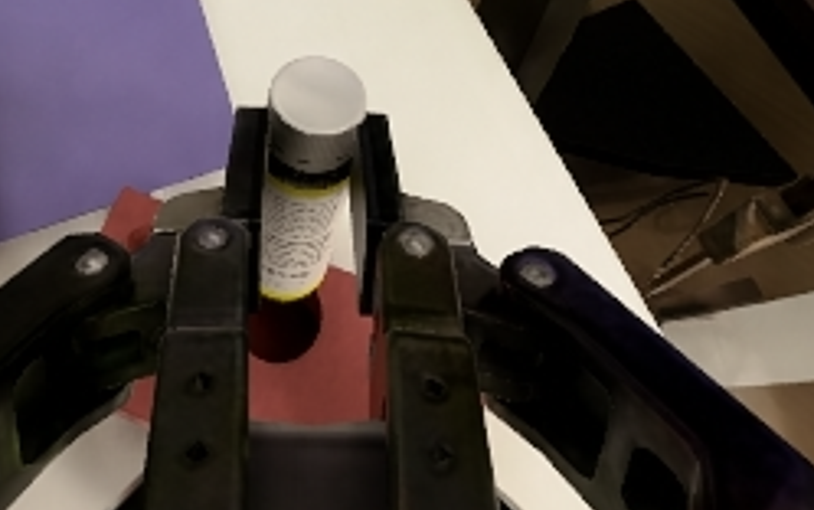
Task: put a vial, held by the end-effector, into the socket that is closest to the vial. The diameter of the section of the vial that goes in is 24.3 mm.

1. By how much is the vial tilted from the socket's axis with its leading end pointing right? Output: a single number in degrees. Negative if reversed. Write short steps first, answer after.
Leading end at (283, 262)
50 mm back along its center line: (303, 166)
If it were straight, that would be at (280, 198)
The difference has a component of 22.0 px right
At about 4.29 px/mm, that's 22.0 / 4.29 = 5.1 mm
Its upper end leans asin(5.1 / 50) = 6° that way, so its leading end points left
Answer: -6

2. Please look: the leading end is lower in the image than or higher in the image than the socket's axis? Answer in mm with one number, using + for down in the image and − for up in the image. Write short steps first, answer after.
Leading end at (283, 262), socket at (279, 315)
Gap along the axis ≈ 19.9 mm
Pushed straight in, it lands at (284, 281)
Its miss has a component of 33.9 px up in the image
Scale that way ≈ 3.55 px/mm
Offset = 33.9 / 3.55 = 9.5 mm
Answer: -9.5

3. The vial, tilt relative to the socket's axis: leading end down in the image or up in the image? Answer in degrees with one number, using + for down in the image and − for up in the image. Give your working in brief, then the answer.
Leading end at (283, 262)
50 mm back along its center line: (303, 166)
If it were straight, that would be at (280, 198)
The difference has a component of 33.6 px up in the image
At about 4.16 px/mm, that's 33.6 / 4.16 = 8.1 mm
Its upper end leans asin(8.1 / 50) = 9° that way, so its leading end points down in the image
Answer: +9

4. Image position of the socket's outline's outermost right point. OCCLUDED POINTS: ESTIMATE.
(322, 315)

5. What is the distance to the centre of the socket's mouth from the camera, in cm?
24.9 cm

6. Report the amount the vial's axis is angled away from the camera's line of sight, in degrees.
26

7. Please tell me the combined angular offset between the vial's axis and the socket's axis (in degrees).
11
